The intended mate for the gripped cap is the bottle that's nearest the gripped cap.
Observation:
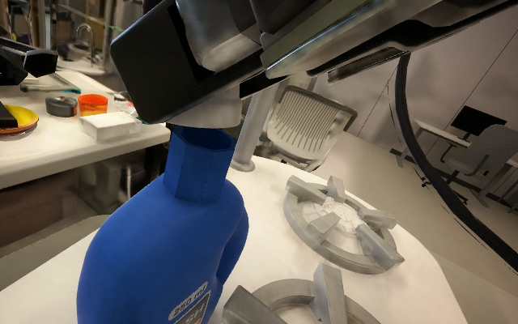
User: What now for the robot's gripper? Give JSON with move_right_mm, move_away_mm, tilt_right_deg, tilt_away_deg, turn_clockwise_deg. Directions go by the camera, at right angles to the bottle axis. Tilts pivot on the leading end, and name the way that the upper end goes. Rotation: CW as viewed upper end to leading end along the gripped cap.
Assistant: {"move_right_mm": 3.2, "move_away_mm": -3.6, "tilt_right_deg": 11, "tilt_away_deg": -9, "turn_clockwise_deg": 0}
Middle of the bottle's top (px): [206, 136]
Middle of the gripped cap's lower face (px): [200, 119]
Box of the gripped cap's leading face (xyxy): [156, 112, 240, 128]
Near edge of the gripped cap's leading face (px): [195, 127]
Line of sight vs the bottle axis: 67°
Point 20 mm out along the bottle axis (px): [223, 72]
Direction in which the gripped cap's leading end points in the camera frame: [-0.12, 0.94, 0.32]
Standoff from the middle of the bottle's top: 3.4 mm
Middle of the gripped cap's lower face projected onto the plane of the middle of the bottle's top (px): [197, 129]
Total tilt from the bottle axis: 14°
